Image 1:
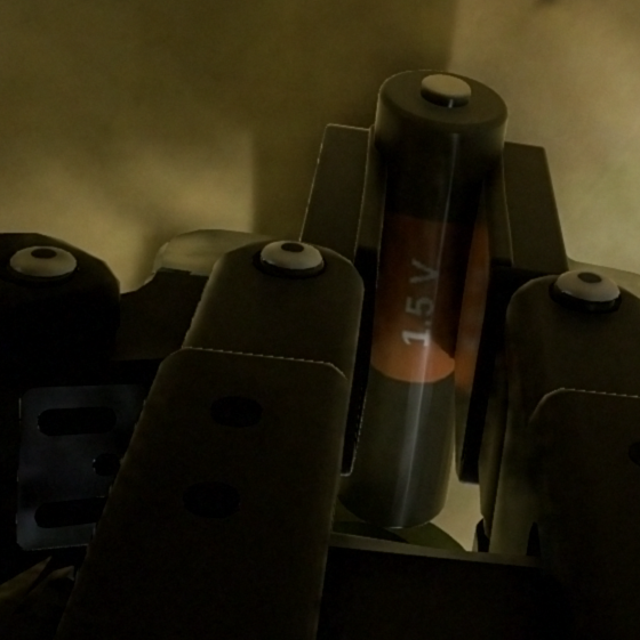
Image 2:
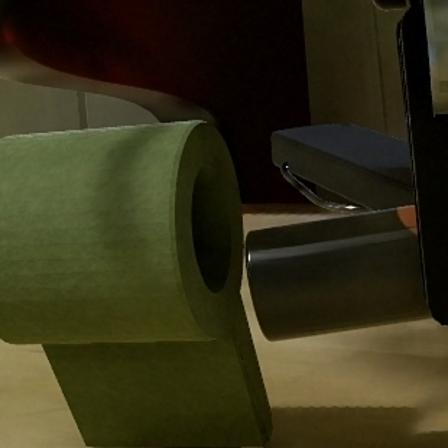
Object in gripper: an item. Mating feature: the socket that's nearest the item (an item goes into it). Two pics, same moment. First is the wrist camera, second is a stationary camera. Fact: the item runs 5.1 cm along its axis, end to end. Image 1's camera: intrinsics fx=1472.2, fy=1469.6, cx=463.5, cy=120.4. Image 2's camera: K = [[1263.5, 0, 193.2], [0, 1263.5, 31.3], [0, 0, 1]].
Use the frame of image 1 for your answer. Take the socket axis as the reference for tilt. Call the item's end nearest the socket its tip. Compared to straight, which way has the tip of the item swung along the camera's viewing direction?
Away from the camera
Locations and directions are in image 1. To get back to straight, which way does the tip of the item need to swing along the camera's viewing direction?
Toward the camera
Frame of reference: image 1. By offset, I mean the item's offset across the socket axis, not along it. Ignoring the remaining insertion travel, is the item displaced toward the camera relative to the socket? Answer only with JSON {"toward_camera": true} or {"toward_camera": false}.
{"toward_camera": false}
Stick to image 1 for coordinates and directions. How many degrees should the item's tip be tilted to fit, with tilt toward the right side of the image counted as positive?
-7°
